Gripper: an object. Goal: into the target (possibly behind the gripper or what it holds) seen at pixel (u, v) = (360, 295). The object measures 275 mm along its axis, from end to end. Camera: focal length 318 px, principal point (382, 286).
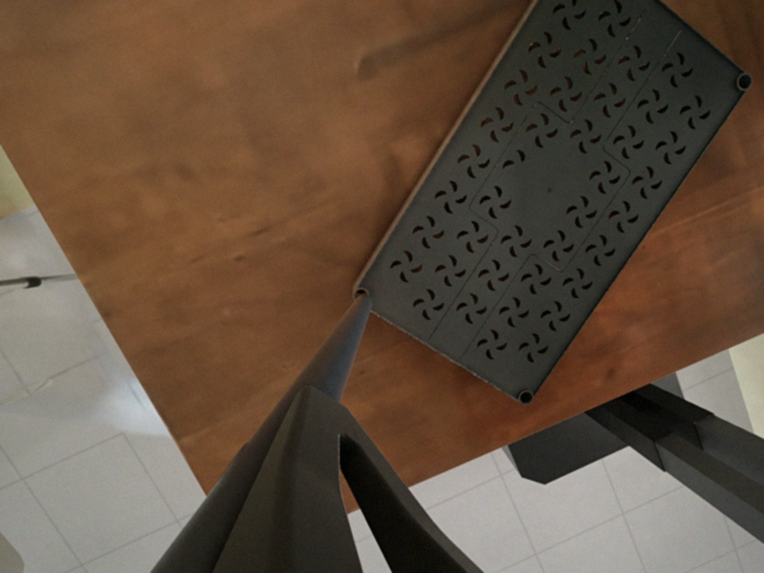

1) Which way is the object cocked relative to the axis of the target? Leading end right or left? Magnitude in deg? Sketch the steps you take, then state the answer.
Leading end at (364, 301)
50 mm back along its center line: (360, 309)
If it were straight, that would be at (365, 311)
The difference has a component of 4.9 px left
At about 1.25 px/mm, that's 4.9 / 1.25 = 3.9 mm
Its back end leans asin(3.9 / 50) = 4° that way, so its leading end points right
Answer: right, 4°
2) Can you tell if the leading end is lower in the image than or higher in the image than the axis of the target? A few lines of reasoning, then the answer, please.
Leading end at (364, 301), target at (360, 295)
Gap along the axis ≈ 8.0 mm
Pushed straight in, it lands at (364, 299)
Its miss has a component of 3.9 px down in the image
Scale that way ≈ 1.01 px/mm
Offset = 3.9 / 1.01 = 3.9 mm
Answer: lower
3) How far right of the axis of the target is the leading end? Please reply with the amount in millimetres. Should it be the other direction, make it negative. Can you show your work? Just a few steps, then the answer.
Leading end at (364, 301), target at (360, 295)
Gap along the axis ≈ 8.0 mm
Pushed straight in, it lands at (364, 299)
Its miss has a component of 3.9 px right
Scale that way ≈ 1.02 px/mm
Offset = 3.9 / 1.02 = 3.8 mm
Answer: 3.8
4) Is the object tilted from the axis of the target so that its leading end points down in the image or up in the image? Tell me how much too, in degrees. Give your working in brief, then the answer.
Leading end at (364, 301)
50 mm back along its center line: (360, 309)
If it were straight, that would be at (365, 311)
The difference has a component of 1.4 px up in the image
At about 1.23 px/mm, that's 1.4 / 1.23 = 1.1 mm
Its back end leans asin(1.1 / 50) = 1° that way, so its leading end points down in the image
Answer: down, 1°
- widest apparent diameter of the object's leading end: 13 px
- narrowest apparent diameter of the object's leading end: 13 px
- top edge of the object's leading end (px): (364, 294)
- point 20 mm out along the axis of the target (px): (360, 299)
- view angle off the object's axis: 9°
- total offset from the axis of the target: 5.4 mm
